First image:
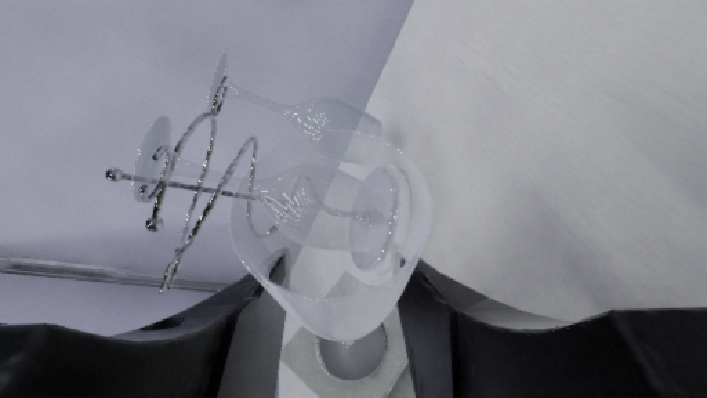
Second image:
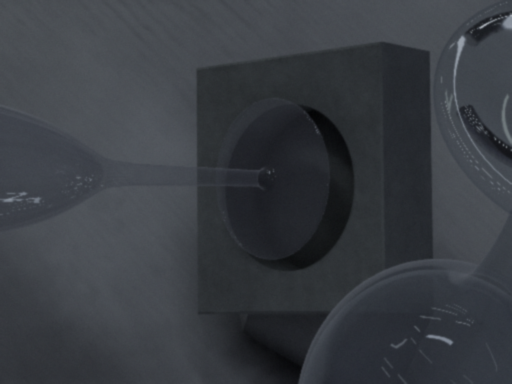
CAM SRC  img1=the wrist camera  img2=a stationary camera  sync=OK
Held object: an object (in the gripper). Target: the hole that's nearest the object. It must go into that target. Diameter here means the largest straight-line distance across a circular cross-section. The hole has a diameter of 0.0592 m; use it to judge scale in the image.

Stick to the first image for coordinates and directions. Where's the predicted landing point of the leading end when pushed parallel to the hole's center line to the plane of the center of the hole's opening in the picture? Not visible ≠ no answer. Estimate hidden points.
[351, 344]
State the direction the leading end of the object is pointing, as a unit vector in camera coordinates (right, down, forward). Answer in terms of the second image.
[0.72, 0.02, 0.69]
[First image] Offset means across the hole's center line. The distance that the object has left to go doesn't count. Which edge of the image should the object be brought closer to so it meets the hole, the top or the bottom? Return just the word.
top
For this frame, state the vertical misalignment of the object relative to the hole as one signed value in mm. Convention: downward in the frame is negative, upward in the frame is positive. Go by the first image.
-3.7 mm
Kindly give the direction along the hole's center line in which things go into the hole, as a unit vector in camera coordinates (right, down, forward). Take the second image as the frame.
[0.65, 0.05, 0.75]
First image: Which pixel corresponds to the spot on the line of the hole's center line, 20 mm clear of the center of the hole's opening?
[348, 333]
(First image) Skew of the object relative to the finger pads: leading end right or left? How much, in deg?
2° right
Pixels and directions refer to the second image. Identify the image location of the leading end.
[272, 178]
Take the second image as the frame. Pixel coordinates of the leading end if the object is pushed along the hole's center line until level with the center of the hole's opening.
[282, 179]
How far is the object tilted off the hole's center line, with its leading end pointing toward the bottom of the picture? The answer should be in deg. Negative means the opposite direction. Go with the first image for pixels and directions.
-2
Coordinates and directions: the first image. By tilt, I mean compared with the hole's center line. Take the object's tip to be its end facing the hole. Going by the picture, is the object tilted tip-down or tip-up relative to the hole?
tip-up
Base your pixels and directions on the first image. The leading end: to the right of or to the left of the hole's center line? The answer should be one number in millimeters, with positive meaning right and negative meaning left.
0.0
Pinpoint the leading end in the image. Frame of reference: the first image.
[350, 342]
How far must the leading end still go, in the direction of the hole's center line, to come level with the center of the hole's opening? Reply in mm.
5.5 mm
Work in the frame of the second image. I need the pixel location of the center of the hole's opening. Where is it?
[287, 187]
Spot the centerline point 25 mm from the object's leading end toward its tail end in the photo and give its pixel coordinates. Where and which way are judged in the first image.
[349, 336]
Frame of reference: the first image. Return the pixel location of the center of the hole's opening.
[351, 339]
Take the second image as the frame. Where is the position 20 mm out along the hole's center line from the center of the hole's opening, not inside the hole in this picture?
[250, 184]
